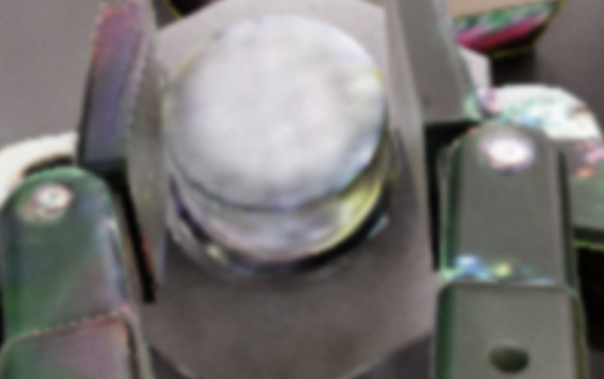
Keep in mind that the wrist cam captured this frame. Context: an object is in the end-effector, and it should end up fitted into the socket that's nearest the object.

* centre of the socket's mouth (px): (277, 168)
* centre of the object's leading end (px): (283, 171)
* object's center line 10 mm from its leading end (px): (277, 136)
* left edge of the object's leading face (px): (172, 201)
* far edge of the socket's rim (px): (249, 66)
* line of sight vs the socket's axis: 25.1 degrees
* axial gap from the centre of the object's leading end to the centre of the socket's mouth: 2.9 mm
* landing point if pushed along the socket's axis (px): (285, 180)
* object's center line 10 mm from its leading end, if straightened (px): (275, 141)
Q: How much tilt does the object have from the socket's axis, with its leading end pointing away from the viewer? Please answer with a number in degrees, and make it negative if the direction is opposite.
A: -3.2
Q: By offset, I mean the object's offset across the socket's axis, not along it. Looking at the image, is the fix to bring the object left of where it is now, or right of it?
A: The fix is to bring it left.
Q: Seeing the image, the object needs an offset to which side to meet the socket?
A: The left
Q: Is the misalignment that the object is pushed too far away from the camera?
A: No
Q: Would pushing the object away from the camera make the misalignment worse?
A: No
